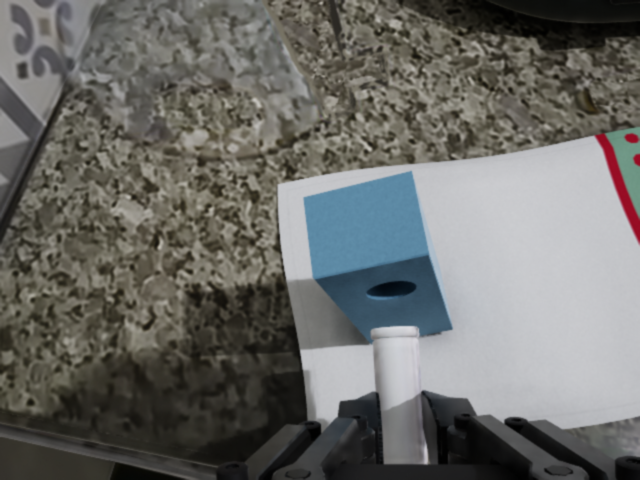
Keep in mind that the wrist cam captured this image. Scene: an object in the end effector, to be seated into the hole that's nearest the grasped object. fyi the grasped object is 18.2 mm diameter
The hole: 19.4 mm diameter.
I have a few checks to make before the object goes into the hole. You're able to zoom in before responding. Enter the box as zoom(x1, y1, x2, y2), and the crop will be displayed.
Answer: zoom(260, 210, 530, 480)
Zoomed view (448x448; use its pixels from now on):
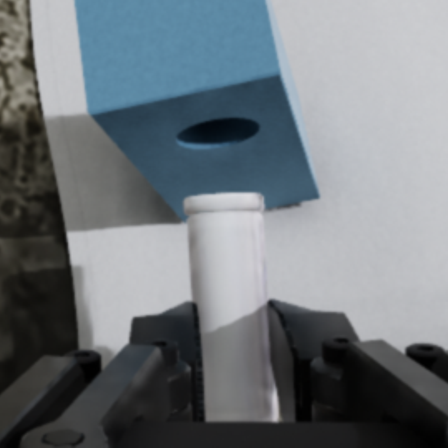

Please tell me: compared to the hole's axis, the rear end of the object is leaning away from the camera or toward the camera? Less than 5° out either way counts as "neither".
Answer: away

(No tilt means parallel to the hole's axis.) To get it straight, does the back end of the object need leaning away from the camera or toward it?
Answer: Toward the camera
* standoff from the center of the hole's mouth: 13 mm
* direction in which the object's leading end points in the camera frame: [-0.04, -0.97, 0.23]
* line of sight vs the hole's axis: 71°

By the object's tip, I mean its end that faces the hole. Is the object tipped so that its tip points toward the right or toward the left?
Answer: Its tip points toward the right.

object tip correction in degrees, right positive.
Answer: -6
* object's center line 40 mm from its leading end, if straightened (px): (254, 377)
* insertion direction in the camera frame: [-0.11, -0.90, 0.42]
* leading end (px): (222, 196)
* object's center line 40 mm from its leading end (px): (235, 379)

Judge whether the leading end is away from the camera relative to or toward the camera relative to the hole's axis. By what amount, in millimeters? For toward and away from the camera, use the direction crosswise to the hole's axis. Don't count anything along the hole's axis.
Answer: away, 6 mm

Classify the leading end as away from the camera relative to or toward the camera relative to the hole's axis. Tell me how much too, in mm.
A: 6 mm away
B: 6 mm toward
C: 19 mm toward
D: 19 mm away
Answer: A
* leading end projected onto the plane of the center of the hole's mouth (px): (213, 143)
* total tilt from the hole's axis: 13°
